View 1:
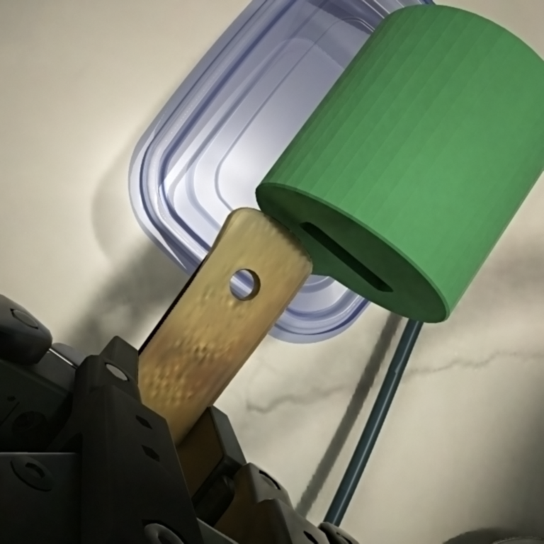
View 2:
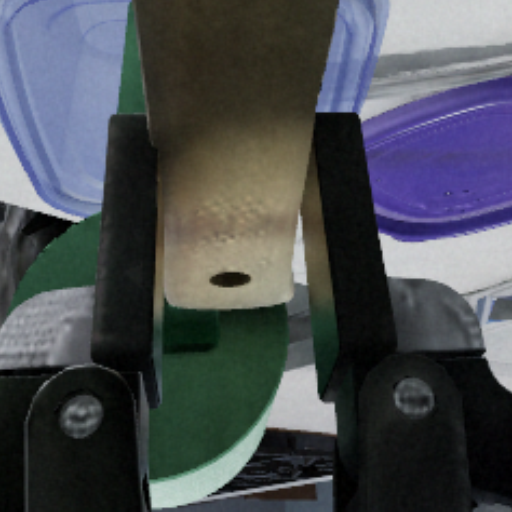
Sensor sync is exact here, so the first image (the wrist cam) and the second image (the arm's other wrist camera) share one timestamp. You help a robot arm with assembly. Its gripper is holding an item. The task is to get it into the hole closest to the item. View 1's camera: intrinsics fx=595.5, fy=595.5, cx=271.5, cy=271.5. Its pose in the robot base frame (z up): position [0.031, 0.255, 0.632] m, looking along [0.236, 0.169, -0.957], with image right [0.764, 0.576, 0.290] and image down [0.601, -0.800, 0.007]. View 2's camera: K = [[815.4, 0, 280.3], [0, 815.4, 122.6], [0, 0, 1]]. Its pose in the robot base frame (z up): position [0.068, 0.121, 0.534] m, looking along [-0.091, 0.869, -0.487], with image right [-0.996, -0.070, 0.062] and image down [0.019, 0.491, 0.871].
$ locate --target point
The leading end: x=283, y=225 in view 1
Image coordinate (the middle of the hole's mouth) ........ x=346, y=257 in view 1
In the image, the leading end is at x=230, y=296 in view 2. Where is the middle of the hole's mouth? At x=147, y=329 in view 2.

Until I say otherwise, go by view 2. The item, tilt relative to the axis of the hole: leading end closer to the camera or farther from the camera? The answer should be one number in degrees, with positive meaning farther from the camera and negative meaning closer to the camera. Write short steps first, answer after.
If it were straight, the item would be seen about 17° from end-on
It's seen about 20° from end-on
Its back end leans 20 - 17 = 3° farther from the camera, so its leading end points closer to the camera
So: -3
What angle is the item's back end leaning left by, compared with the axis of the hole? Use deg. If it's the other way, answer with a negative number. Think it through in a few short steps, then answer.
Leading end at x=230, y=296
50 mm back along its center line: x=234, y=190
If it were straight, that would be at x=235, y=202
The difference has a component of 0.2 px right
At about 6.1 px/mm, that's 0.2 / 6.1 = 0.0 mm
Its back end leans asin(0.0 / 50) = 0° that way
So: 0
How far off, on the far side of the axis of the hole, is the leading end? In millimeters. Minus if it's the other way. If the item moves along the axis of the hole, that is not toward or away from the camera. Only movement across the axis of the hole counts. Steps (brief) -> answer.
View 2: leading end at x=230, y=296, hole at x=147, y=329
View 1: leading end at x=283, y=225, hole at x=346, y=257
Let g be the gap along the axis, d the offset away from view 2's camera, and s the offset to the right in view 2
s ≈ 18.2 mm
In view 2 it looks 1.5 mm out along the axis: 0.27 g + 0.95 d - 0.18 s = 1.5
In view 1 it looks 2.5 mm out along the axis: 0.97 g + 0.25 d - 0.06 s = 2.5
Solving: g = 2.6 mm, d = 4.3 mm
So: 4.3
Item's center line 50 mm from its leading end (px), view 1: x=170, y=379
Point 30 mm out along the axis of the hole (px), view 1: x=281, y=350
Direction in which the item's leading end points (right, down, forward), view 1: [0.59, -0.80, 0.13]
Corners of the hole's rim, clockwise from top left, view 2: x=76, y=308, x=218, y=302, x=220, y=351, x=73, y=358
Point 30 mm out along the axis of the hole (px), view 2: x=136, y=285
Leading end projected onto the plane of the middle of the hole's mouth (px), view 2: x=230, y=300
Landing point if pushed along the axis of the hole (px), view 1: x=288, y=218
